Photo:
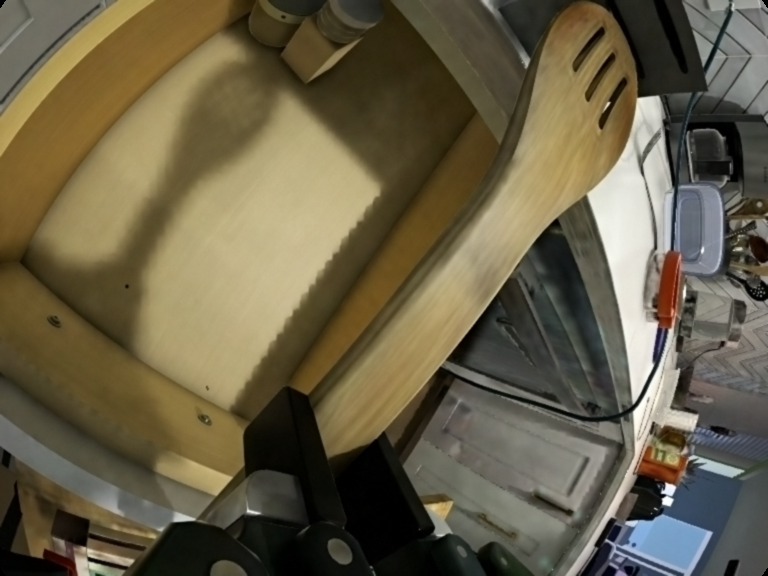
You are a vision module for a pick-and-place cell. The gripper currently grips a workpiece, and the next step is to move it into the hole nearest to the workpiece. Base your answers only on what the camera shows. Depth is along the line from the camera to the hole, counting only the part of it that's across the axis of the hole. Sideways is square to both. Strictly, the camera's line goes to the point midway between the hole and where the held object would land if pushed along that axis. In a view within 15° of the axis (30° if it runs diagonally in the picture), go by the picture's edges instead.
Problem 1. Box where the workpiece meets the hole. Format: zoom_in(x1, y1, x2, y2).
zoom_in(418, 0, 768, 350)
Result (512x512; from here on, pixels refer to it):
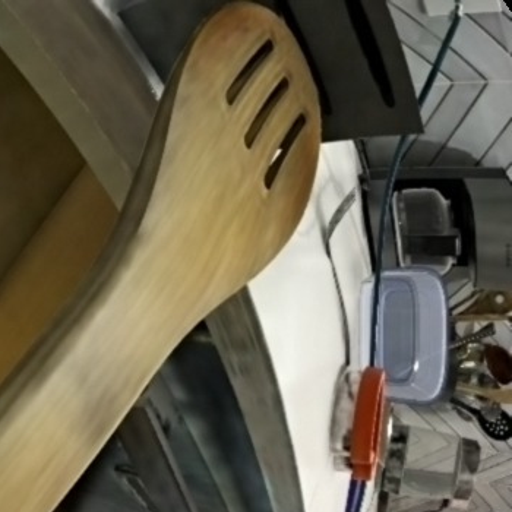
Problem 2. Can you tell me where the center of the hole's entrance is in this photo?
[301, 52]
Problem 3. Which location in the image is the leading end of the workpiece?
[302, 58]
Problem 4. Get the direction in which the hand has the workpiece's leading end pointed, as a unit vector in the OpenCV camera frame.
[0.63, -0.77, 0.03]
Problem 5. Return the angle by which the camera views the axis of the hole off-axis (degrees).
18 deg
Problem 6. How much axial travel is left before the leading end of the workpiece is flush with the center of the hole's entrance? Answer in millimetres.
1.5 mm
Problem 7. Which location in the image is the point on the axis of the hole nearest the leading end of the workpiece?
[301, 54]
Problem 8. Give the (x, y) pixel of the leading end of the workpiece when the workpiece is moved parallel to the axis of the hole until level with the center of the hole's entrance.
[302, 56]
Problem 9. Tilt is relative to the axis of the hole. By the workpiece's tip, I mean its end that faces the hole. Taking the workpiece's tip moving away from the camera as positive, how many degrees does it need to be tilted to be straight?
7°
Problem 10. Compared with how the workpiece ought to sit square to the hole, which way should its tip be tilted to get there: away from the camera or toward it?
Away from the camera
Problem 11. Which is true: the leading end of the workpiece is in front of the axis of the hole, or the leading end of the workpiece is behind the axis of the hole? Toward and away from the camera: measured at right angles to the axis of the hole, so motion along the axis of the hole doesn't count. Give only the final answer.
Behind
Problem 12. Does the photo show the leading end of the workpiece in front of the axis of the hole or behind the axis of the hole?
Behind
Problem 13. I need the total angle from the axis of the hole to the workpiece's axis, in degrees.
14 deg
